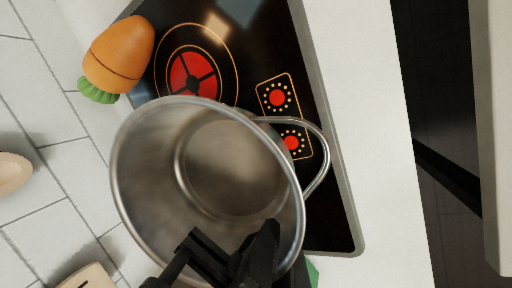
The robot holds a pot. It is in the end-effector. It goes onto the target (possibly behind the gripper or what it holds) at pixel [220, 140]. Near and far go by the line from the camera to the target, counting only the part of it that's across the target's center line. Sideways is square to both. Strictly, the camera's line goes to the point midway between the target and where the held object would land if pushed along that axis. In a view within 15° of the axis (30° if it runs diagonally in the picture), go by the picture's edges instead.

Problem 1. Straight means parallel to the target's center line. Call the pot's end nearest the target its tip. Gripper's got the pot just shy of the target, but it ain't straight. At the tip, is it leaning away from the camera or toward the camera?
Away

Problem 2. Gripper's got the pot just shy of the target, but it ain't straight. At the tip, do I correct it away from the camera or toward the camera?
Toward

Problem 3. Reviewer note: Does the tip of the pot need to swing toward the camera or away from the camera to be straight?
The tip needs to swing 9° toward the camera.

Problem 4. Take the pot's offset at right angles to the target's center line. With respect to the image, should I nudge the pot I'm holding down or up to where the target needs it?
up

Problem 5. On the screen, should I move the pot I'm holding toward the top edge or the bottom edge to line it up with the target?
top

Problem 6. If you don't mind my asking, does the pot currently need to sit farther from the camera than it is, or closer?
farther

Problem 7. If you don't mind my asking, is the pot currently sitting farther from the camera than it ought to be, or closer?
closer
